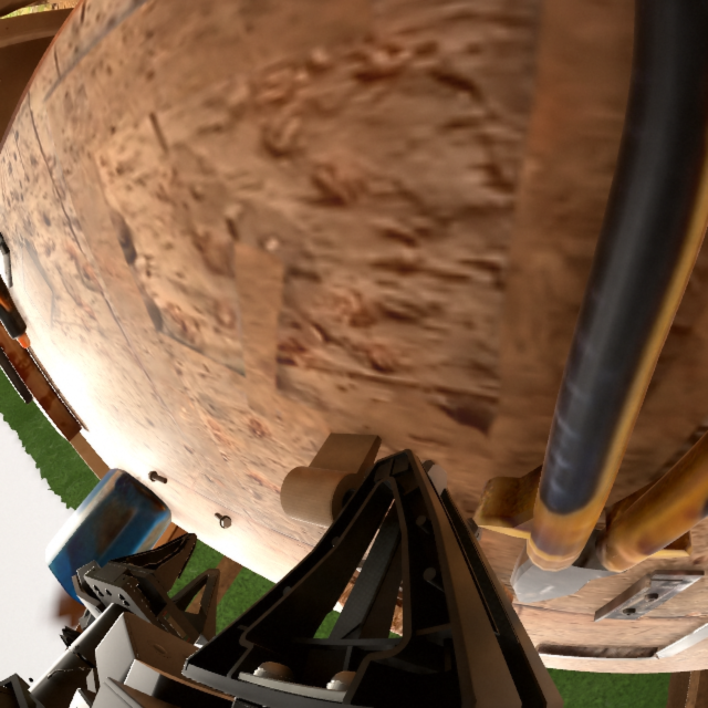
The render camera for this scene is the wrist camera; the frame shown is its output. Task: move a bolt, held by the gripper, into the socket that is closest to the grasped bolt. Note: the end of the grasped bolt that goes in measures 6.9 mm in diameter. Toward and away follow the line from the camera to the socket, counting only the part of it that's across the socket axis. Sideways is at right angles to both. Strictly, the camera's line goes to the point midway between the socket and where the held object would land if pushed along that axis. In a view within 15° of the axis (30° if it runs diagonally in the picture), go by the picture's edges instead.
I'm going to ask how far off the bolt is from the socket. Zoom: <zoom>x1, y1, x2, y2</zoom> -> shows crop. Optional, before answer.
<zoom>300, 400, 450, 550</zoom>
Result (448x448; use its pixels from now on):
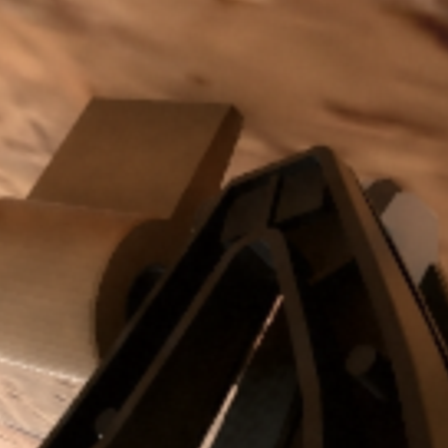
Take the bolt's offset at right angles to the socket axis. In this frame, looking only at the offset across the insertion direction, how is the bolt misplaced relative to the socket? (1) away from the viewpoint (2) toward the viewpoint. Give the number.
1
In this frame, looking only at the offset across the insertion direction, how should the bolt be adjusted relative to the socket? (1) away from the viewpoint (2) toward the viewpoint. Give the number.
2
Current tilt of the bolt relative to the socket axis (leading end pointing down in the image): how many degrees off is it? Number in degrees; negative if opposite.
-1
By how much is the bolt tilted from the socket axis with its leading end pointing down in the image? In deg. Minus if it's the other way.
-1
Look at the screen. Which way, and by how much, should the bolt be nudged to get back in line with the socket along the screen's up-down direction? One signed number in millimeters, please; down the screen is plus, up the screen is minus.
+9.6 mm
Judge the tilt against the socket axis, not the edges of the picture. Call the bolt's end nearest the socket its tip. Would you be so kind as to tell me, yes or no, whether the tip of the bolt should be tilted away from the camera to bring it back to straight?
No
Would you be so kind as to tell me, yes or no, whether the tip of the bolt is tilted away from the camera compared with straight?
Yes
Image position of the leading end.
[208, 225]
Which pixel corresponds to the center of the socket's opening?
[151, 306]
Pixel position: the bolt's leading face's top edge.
[212, 195]
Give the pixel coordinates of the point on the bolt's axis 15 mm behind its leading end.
[322, 238]
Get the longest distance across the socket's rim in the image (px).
78
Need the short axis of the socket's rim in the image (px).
46
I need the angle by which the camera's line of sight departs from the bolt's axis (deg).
52
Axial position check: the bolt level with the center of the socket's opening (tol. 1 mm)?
Yes
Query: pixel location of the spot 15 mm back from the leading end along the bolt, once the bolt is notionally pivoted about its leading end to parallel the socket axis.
[328, 236]
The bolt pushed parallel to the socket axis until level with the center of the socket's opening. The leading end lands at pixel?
[205, 225]
